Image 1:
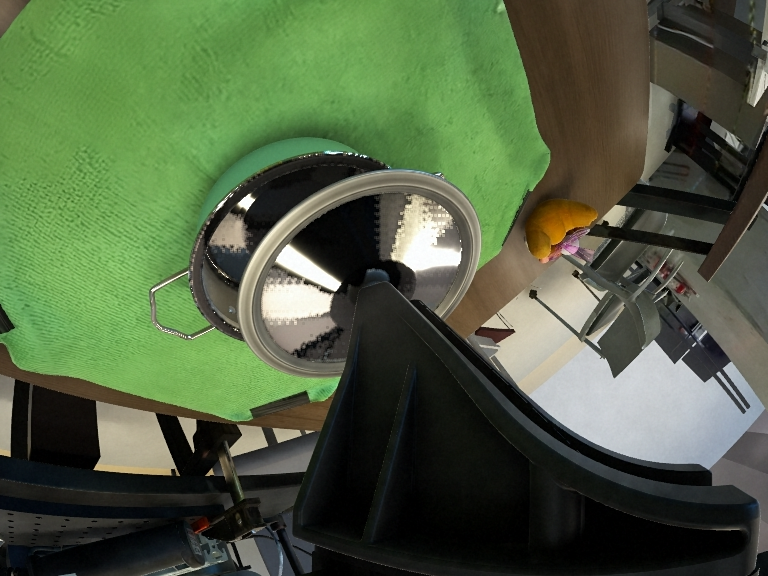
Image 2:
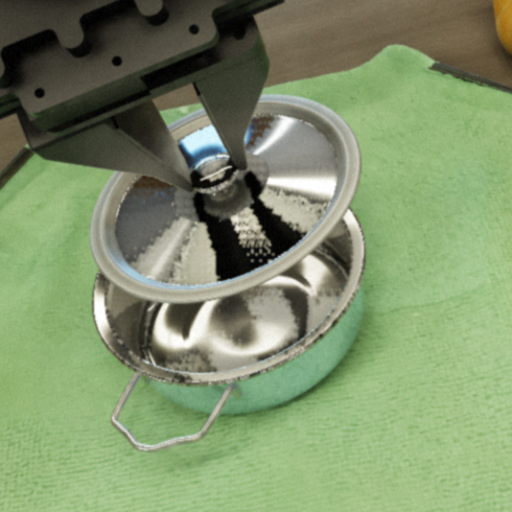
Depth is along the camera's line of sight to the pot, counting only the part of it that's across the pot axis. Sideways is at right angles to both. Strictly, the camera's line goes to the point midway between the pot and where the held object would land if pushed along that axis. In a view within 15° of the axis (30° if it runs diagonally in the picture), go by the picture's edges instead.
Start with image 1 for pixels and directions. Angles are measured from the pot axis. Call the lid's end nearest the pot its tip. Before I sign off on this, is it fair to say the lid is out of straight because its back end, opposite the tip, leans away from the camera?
No
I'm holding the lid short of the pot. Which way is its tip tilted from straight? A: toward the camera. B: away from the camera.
B
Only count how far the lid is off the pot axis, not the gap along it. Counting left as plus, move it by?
14 mm
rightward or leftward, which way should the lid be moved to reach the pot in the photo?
leftward
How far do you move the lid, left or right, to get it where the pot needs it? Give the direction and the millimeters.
14 mm left
